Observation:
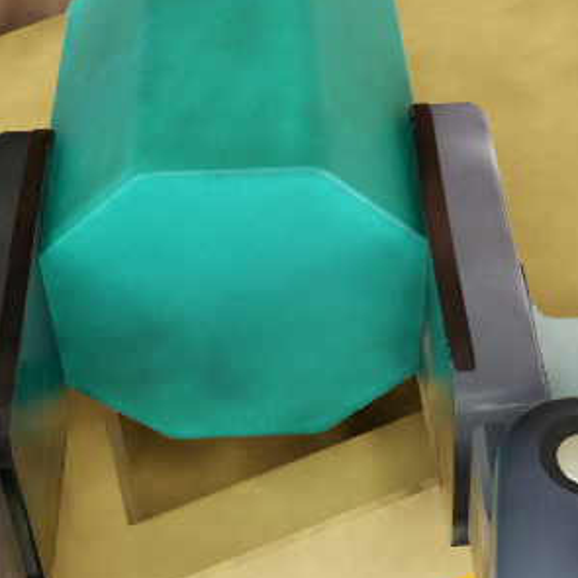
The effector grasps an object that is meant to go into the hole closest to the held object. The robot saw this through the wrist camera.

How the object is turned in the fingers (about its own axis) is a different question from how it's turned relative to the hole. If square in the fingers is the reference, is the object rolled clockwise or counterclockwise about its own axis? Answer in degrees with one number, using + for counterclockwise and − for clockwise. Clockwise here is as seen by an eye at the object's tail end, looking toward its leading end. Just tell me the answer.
-1
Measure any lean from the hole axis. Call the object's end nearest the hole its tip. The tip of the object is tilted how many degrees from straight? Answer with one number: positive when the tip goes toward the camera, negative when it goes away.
-8°
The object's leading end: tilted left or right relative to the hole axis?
left
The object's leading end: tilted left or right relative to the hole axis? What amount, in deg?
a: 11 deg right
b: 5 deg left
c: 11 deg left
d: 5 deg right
c
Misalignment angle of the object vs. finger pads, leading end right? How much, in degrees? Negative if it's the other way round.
-1
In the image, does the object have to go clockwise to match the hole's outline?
No.
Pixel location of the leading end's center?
(243,287)
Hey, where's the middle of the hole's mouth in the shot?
(256,318)
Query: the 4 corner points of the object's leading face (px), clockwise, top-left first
(168,169), (313,165), (336,434), (156,441)
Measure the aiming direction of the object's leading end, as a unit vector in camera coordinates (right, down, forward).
[0.01, 0.76, 0.65]
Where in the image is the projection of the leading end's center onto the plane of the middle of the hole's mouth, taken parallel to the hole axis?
(254,317)
